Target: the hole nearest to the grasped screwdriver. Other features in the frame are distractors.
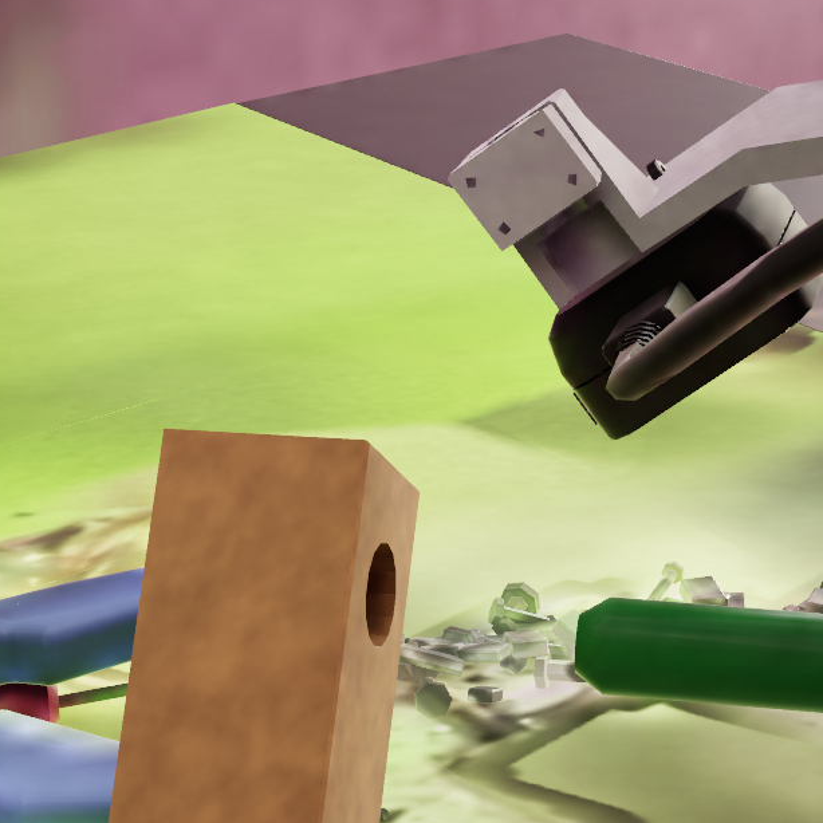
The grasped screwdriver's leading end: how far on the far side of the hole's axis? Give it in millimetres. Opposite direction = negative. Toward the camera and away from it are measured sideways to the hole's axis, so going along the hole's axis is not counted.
5.8
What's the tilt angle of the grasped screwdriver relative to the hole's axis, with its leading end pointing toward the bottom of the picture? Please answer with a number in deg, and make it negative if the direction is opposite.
0
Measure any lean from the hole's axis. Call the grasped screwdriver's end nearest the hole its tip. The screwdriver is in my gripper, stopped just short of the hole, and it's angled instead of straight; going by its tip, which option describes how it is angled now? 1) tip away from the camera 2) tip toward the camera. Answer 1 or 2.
2
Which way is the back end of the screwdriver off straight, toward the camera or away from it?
Away from the camera, by 6°.
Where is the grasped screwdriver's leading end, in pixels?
[576, 643]
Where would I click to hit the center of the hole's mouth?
[381, 594]
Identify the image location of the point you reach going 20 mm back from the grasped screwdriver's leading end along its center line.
[694, 652]
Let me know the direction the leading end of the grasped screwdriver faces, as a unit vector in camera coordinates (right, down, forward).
[-0.98, -0.07, 0.19]
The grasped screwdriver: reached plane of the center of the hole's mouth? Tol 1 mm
no
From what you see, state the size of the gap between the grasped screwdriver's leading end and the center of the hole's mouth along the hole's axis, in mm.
33.7
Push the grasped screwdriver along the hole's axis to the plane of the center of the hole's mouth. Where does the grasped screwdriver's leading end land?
[387, 629]
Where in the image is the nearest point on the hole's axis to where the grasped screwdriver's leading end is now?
[571, 608]
